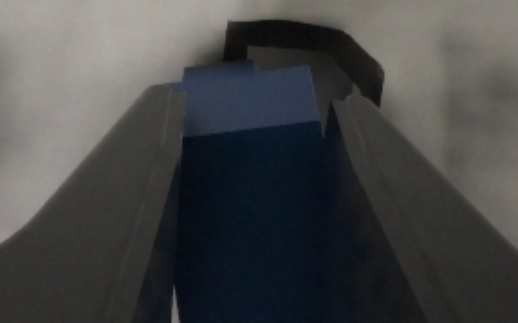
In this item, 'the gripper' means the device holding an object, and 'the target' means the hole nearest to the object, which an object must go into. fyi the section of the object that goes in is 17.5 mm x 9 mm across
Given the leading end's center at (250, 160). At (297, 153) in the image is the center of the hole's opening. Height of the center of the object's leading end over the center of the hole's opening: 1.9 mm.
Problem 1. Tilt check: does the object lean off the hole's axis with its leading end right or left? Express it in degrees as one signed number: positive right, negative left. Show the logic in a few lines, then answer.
Leading end at (250, 160)
20 mm back along its center line: (254, 246)
If it were straight, that would be at (252, 257)
The difference has a component of 2.6 px right
At about 13.78 px/mm, that's 2.6 / 13.78 = 0.2 mm
Its tail end leans asin(0.2 / 20) = 1° that way, so its leading end points left
=> -1
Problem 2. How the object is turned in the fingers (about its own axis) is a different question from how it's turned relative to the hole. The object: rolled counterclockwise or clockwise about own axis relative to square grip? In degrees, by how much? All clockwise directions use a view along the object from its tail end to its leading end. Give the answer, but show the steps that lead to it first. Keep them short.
Across its leading end, its midline runs from (198, 167) to (303, 153)
Square in the fingers, that would run from (197, 156) to (303, 163)
So it's rolled about 11° counterclockwise
=> 11° counterclockwise
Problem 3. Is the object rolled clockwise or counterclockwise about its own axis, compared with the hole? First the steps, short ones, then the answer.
Across its leading end, its midline runs from (198, 167) to (303, 153)
Matched to the hole, that would run from (197, 156) to (303, 164)
So it's rolled about 12° counterclockwise
=> counterclockwise
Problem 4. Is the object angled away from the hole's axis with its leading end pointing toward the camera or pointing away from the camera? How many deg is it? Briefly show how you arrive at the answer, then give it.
If it were straight, the object would be seen about 21° from end-on
It's seen about 18° from end-on
Its tail end leans 21 - 18 = 3° toward the camera, so its leading end points away from the camera
=> 3° away
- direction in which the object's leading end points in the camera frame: [0.03, -0.17, 0.99]
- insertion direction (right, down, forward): [0.03, -0.21, 0.98]
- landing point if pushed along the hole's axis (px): (250, 152)
